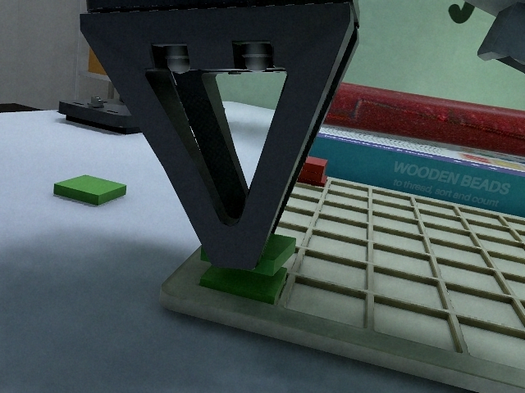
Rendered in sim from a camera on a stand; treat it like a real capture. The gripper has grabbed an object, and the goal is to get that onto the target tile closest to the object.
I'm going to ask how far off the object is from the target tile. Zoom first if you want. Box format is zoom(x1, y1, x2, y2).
zoom(180, 190, 320, 330)
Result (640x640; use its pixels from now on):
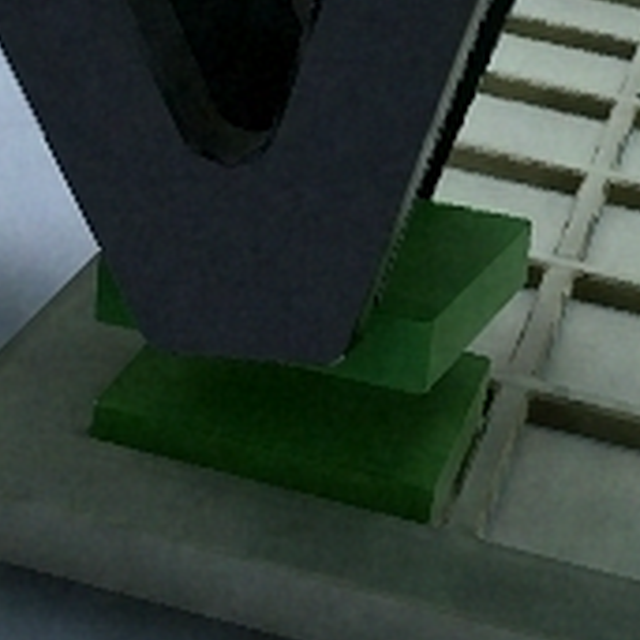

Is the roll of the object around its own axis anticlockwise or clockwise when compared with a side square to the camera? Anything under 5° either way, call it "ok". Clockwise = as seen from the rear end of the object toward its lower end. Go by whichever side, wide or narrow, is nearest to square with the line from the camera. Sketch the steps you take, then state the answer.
Across its lower end, its midline runs from [165, 269] to [479, 336]
Square to the camera, that would run from [150, 288] to [487, 316]
So it's rolled about 20° clockwise
=> clockwise

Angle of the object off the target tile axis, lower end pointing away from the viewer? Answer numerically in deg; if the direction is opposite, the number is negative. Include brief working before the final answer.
Lower end at [318, 302]
10 mm back along its center line: [329, 174]
If it were straight, that would be at [340, 176]
The difference has a component of 1.2 px away from the viewer
At about 4.56 px/mm, that's 1.2 / 4.56 = 0.3 mm
Its rear end leans asin(0.3 / 10) = 2° that way, so its lower end points toward the viewer
=> -2

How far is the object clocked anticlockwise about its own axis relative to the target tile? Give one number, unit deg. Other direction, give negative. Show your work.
Across its lower end, its midline runs from [165, 269] to [479, 336]
Matched to the target tile, that would run from [157, 276] to [484, 328]
So it's rolled about 8° clockwise
=> -8

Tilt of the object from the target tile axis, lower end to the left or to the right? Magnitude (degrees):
right, 4°

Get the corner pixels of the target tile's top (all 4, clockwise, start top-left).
[193, 282], [495, 355], [436, 491], [89, 403]

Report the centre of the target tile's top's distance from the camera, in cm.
17.2 cm

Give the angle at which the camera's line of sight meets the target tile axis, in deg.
65°

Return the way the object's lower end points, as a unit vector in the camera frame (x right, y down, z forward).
[-0.09, 0.97, 0.24]

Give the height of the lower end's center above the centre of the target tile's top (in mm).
6.4 mm

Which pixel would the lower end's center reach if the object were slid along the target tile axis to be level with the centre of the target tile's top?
[305, 379]

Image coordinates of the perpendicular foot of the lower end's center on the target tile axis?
[317, 300]

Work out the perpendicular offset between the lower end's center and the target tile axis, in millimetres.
0.3 mm
